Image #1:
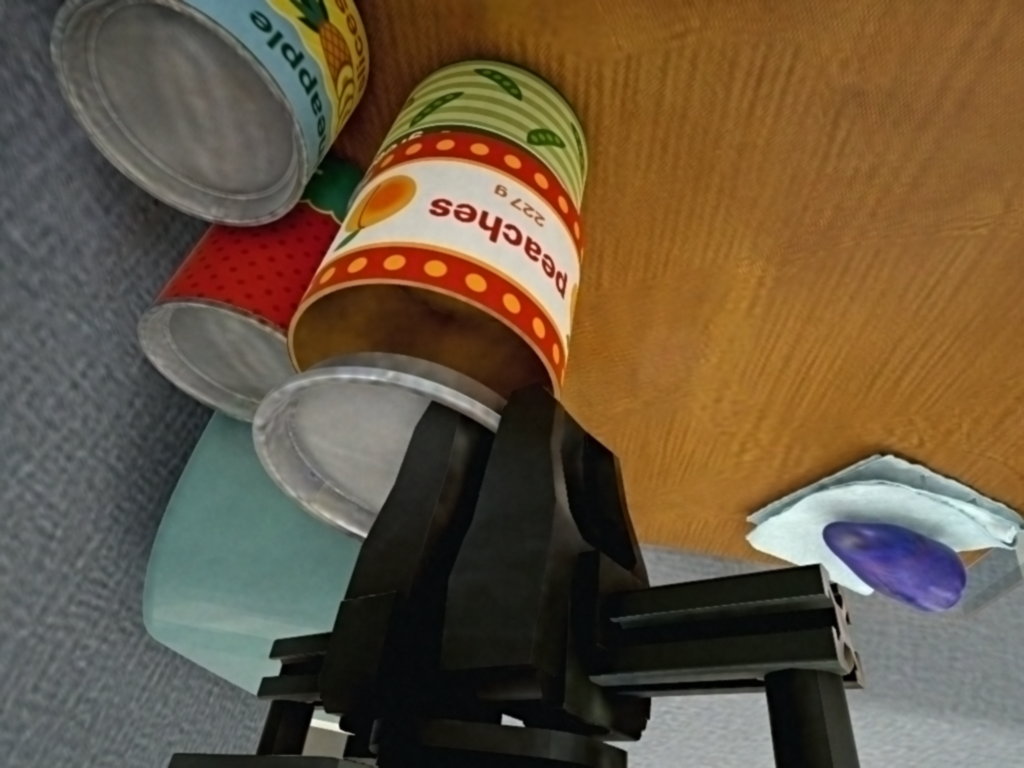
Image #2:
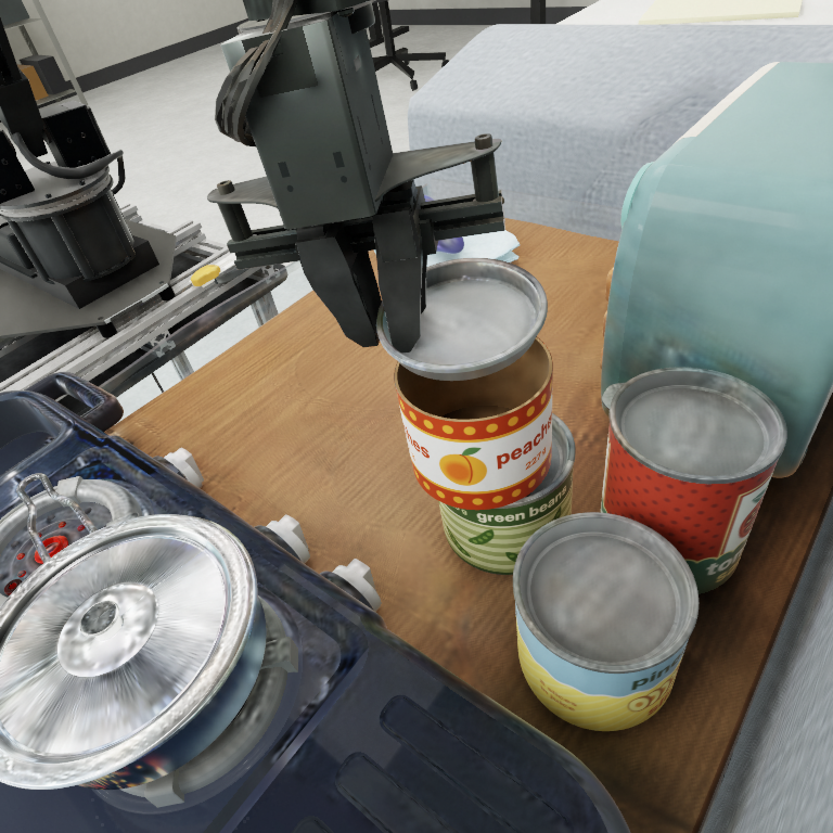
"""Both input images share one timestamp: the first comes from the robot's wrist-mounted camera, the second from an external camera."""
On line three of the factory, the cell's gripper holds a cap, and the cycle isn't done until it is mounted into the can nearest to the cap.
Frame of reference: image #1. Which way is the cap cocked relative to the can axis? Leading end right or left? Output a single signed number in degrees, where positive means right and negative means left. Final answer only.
+3

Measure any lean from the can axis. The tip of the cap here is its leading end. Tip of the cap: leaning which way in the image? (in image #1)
Right

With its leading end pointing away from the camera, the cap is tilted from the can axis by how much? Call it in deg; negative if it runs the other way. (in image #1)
+5

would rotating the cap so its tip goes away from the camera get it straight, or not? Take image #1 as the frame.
no
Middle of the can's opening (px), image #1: (423, 382)
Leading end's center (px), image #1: (417, 452)
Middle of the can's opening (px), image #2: (471, 367)
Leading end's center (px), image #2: (462, 326)
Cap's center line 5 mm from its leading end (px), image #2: (460, 317)
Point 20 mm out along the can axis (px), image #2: (467, 327)
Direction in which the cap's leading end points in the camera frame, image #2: [0.18, 0.65, 0.74]
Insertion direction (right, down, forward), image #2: [0.14, 0.72, 0.68]
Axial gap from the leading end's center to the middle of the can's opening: 18.5 mm
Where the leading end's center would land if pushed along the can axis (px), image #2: (466, 363)
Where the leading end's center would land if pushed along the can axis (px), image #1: (438, 386)

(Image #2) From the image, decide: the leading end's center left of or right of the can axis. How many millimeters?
2.0 mm left

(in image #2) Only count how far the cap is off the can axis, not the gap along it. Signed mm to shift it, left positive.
-2.0 mm
